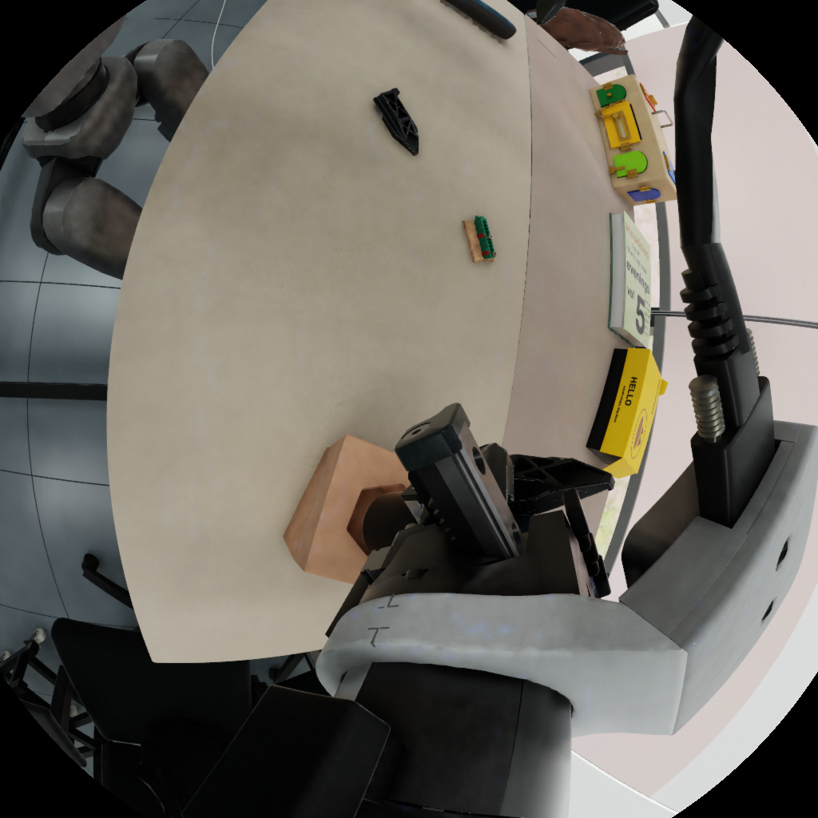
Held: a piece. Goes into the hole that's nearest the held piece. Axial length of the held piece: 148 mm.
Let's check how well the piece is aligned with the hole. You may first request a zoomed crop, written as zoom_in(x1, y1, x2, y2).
zoom_in(300, 270, 730, 700)
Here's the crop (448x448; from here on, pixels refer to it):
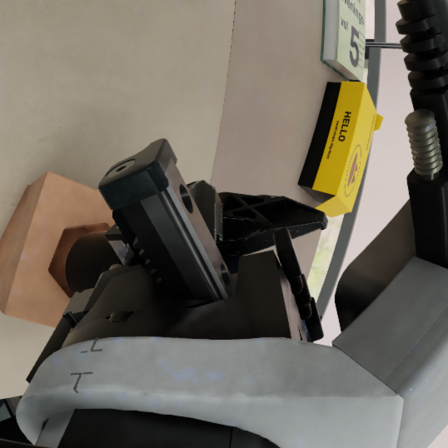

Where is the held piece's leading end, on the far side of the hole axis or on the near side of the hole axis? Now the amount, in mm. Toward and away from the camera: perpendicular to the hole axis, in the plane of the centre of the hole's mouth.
1 mm to the near side

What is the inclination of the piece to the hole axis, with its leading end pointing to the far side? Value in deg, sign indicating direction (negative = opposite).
-14.4

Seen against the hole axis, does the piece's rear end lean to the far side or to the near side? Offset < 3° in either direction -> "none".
Far side

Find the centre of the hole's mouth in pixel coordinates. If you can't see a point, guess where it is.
(91, 263)

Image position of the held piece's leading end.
(95, 269)

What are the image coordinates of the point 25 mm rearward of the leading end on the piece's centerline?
(121, 271)

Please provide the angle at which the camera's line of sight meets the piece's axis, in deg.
37.8

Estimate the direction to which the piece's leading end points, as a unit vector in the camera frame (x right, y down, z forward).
[-0.65, 0.23, 0.72]

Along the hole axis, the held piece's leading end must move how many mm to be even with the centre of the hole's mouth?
9 mm

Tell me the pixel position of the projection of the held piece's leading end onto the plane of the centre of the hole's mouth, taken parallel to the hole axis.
(90, 268)

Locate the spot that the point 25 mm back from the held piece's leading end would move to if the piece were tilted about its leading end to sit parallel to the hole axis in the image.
(112, 270)
